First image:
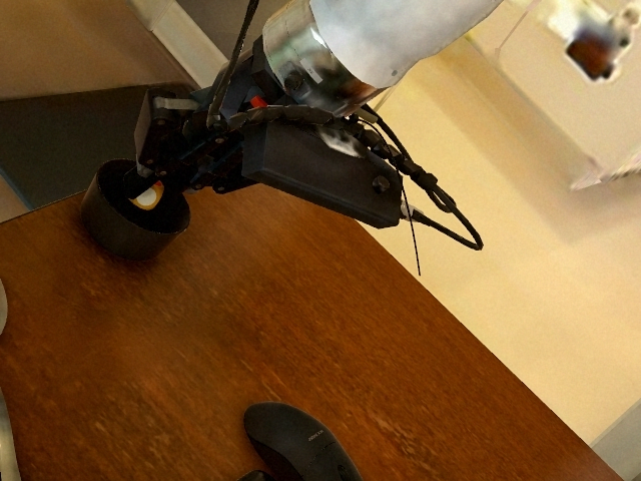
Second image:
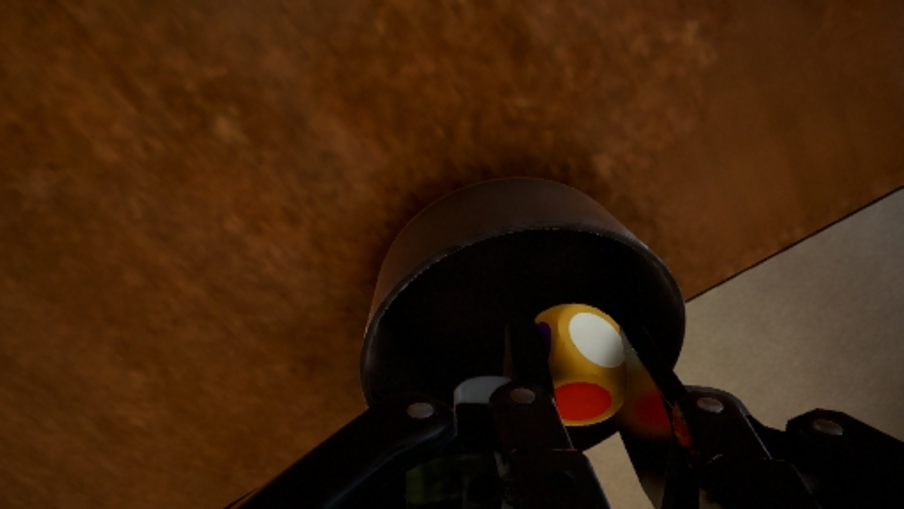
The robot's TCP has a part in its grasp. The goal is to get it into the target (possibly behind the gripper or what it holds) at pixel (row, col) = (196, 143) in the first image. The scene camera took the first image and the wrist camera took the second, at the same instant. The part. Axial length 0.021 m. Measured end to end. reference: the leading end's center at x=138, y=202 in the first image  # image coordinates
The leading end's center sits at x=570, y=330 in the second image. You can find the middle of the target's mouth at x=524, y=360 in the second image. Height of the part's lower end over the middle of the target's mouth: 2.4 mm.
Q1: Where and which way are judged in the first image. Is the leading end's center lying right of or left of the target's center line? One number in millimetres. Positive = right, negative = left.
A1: -0.9

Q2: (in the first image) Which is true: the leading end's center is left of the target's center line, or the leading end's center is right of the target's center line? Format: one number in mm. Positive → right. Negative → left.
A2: -0.9
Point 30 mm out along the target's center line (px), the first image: x=163, y=169
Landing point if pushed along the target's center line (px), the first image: x=136, y=204
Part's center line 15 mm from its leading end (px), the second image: x=576, y=379
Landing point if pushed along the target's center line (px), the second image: x=567, y=324
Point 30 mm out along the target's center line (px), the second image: x=550, y=447
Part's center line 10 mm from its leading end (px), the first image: x=145, y=191

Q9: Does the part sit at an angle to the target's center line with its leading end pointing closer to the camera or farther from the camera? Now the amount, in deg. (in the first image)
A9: 14° closer

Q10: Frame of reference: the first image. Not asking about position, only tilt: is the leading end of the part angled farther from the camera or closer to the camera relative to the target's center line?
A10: Closer

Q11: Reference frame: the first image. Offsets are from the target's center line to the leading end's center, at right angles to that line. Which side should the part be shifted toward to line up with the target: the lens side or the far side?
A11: the far side

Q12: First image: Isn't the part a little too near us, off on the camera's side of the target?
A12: Yes
